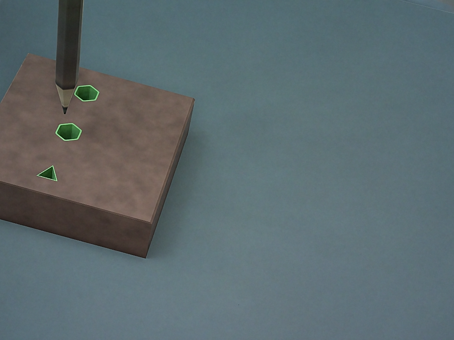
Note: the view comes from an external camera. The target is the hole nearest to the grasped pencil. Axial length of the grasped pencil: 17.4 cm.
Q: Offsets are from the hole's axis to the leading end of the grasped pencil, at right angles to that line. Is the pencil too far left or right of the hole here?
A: left
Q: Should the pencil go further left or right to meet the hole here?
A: right
